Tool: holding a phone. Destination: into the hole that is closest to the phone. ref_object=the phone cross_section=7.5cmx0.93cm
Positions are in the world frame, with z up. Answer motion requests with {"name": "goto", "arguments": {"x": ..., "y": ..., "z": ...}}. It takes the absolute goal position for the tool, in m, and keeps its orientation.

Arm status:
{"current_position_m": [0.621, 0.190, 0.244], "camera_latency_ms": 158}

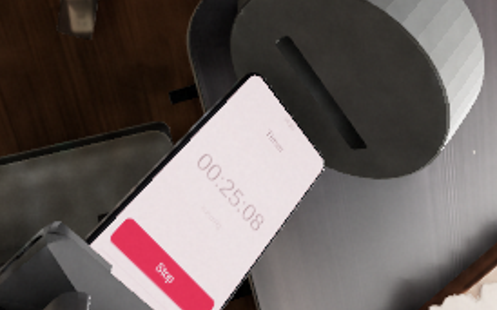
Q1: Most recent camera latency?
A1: 158 ms

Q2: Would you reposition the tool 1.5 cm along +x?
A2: {"name": "goto", "arguments": {"x": 0.636, "y": 0.190, "z": 0.244}}
